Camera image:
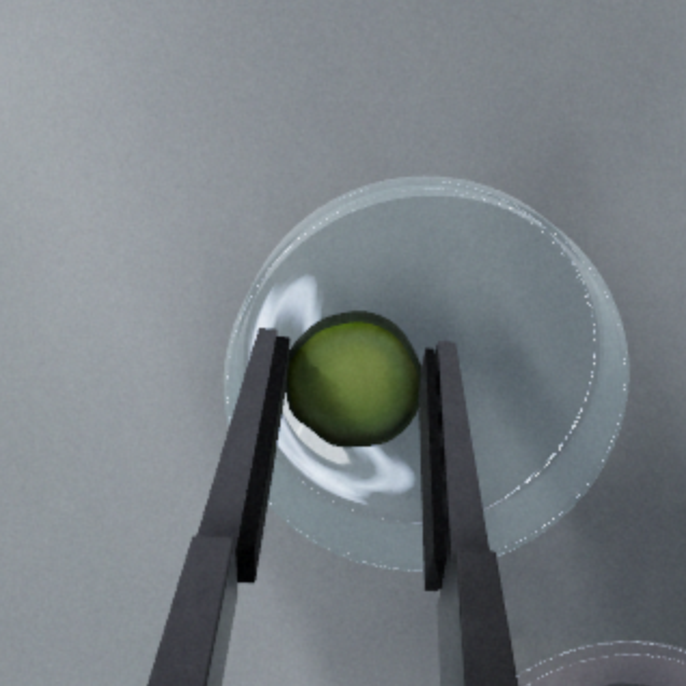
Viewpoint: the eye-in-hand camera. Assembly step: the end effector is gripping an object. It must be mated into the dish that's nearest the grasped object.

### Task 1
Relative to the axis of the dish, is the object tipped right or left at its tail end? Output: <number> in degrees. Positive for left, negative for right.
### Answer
0

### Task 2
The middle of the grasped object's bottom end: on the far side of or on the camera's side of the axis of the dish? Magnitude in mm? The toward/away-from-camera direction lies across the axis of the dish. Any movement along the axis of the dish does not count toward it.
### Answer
camera's side, 7 mm

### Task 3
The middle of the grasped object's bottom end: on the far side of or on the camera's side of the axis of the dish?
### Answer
camera's side
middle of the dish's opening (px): (430, 389)
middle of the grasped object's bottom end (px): (353, 377)
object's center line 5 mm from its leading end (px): (353, 387)
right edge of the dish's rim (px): (622, 366)
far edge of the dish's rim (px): (446, 564)
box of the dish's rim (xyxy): [231, 196, 622, 565]
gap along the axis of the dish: 4 mm
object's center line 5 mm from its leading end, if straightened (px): (353, 387)
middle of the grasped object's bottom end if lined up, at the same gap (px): (431, 396)
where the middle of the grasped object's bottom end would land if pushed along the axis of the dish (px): (353, 369)
